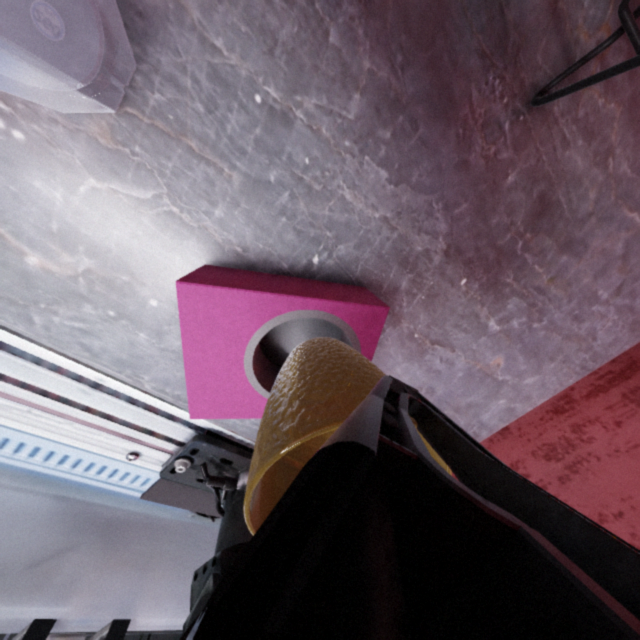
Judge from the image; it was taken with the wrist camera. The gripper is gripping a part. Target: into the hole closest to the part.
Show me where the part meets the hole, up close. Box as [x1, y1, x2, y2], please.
[180, 260, 400, 480]
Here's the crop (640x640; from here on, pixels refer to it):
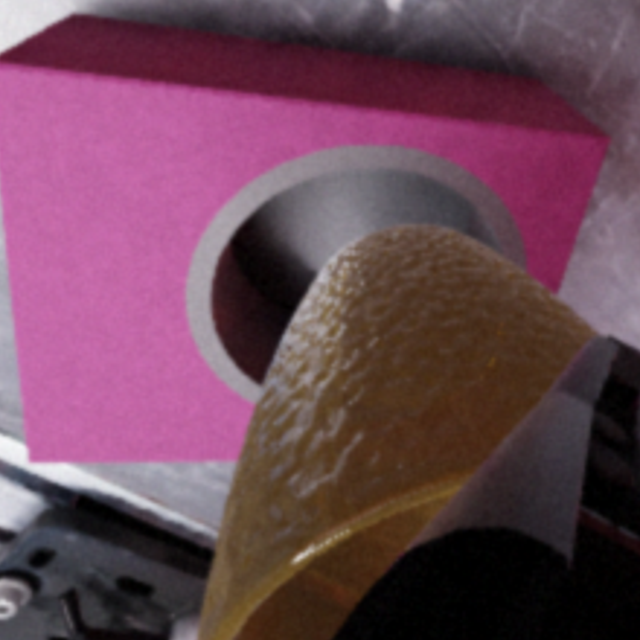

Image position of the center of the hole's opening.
(364, 301)

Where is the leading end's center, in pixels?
(409, 315)

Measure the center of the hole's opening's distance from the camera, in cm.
14.7 cm

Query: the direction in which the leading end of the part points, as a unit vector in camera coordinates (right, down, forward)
[-0.14, -0.35, 0.93]

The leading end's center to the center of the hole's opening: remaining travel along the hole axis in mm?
3.0 mm

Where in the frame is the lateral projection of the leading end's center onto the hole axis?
(365, 309)

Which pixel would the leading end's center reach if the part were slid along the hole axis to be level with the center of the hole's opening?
(406, 308)

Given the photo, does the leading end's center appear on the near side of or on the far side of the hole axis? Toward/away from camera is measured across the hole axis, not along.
far side

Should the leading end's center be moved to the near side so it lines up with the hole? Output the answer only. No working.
yes

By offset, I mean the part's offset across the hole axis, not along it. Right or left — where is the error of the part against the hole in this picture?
Right

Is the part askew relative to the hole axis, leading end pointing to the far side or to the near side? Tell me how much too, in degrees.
far side, 5°

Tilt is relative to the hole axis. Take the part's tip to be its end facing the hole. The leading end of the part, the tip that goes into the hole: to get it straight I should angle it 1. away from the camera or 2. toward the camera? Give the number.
2
